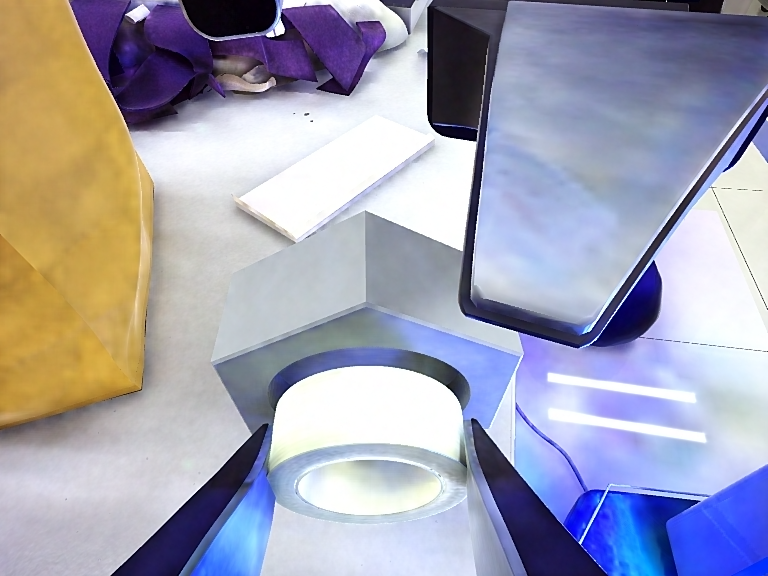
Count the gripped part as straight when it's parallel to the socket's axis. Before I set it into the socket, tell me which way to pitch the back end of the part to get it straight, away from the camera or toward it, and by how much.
Away from the camera by 5°
